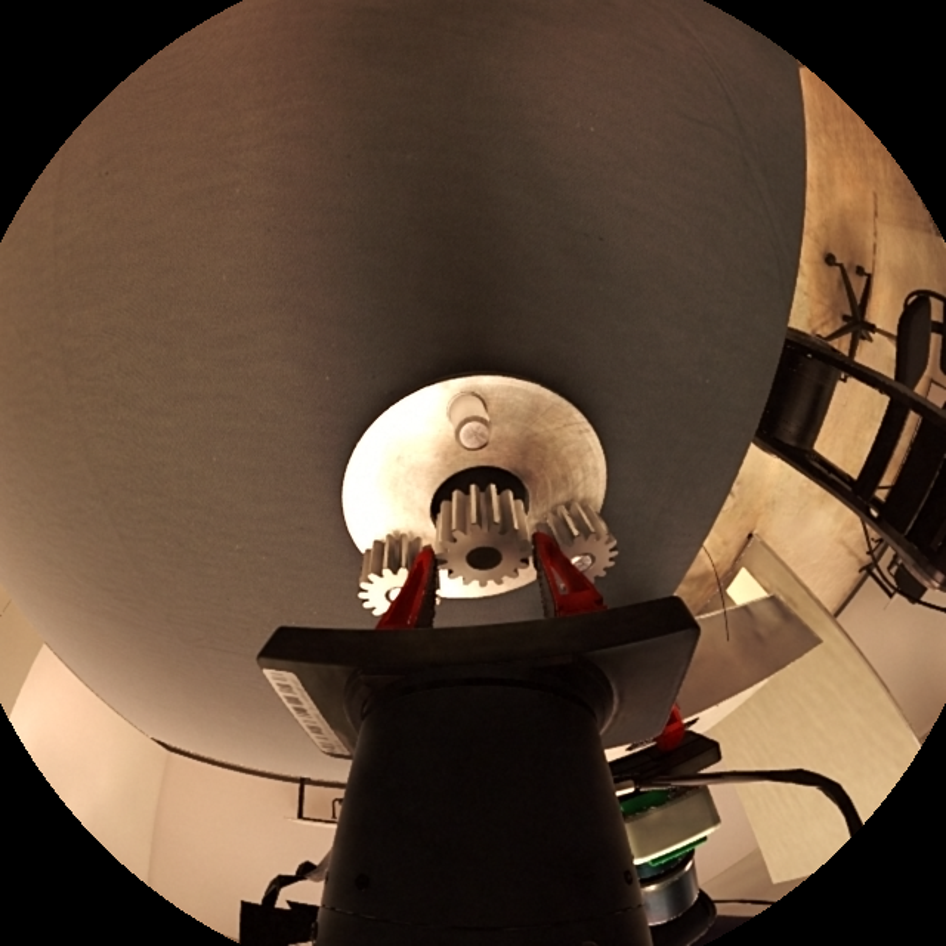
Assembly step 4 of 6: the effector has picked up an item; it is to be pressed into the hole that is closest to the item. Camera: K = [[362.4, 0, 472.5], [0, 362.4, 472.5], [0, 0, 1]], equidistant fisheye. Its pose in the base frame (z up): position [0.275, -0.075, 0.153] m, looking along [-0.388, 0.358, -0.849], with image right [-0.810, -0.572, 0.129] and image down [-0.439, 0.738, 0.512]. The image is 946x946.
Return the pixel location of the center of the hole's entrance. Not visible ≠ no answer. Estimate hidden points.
(480, 509)

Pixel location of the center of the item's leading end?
(481, 518)

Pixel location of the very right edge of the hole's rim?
(529, 497)

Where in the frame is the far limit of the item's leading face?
(489, 547)

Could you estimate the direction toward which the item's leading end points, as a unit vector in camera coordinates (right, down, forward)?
[-0.02, -0.58, 0.82]

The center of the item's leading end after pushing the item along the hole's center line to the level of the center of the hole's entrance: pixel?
(478, 506)

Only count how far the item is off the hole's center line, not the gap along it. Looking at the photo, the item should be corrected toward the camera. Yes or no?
No

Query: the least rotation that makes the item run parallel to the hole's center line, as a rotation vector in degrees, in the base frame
[7, -3, 0]

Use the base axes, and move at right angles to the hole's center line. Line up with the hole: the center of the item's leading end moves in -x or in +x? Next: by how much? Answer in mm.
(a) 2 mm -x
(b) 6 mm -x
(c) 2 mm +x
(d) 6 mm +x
a

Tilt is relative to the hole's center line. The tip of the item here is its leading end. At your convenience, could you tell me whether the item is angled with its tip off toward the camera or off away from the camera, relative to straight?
Toward

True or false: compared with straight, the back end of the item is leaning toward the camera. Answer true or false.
false

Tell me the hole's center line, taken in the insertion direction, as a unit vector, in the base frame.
[0.00, 0.00, -1.00]

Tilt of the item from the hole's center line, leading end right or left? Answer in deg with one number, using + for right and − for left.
7

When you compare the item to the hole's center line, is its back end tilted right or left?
left

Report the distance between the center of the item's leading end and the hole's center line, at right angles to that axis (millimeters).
2 mm
